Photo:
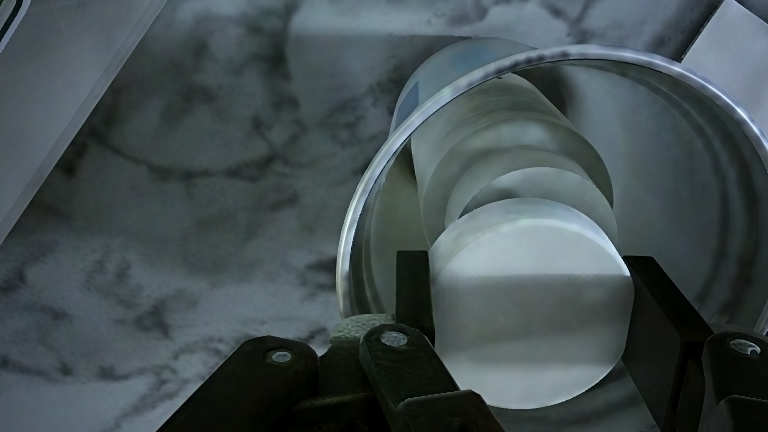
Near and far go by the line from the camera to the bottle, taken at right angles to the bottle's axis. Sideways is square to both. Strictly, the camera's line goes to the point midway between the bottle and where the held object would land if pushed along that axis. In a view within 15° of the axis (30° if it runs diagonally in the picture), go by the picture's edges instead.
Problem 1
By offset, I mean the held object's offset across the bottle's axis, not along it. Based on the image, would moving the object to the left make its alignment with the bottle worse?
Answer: Yes

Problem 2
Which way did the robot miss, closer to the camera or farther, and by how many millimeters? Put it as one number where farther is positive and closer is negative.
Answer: +3 mm

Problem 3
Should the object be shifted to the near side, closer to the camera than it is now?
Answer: Yes
